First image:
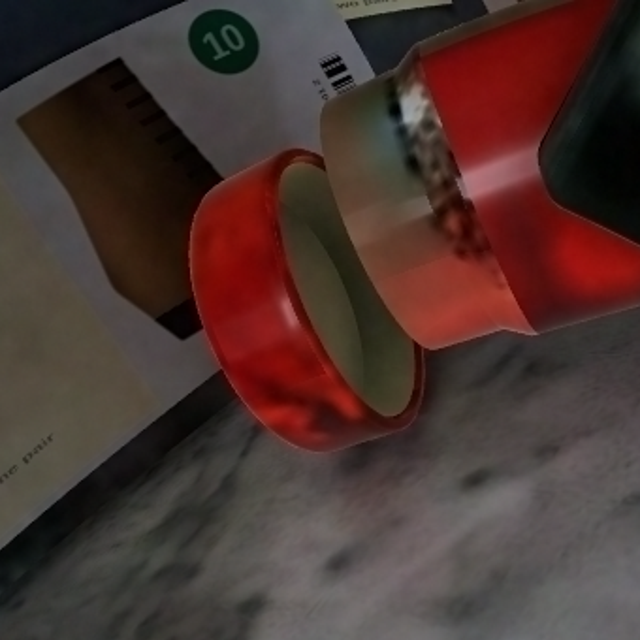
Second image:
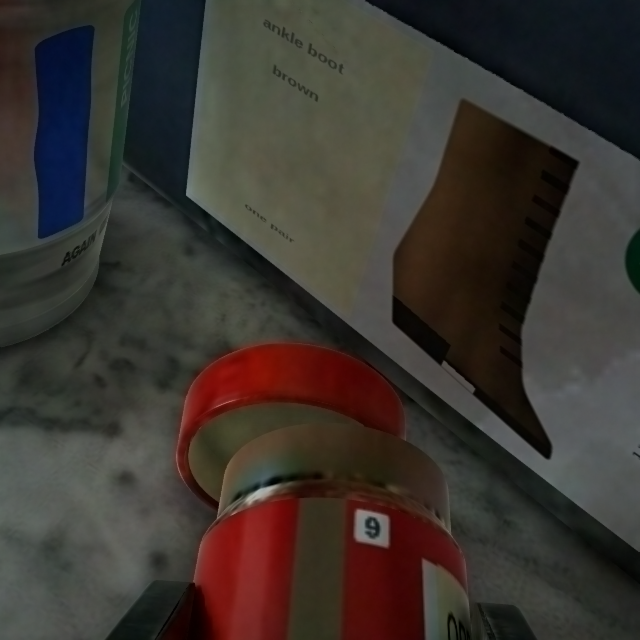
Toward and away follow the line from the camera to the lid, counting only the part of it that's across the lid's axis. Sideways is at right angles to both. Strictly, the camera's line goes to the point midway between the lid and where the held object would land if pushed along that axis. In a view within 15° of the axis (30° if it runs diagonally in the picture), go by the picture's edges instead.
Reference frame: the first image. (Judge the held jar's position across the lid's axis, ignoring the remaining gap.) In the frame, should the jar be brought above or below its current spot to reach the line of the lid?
Below

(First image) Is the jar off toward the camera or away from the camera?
away from the camera
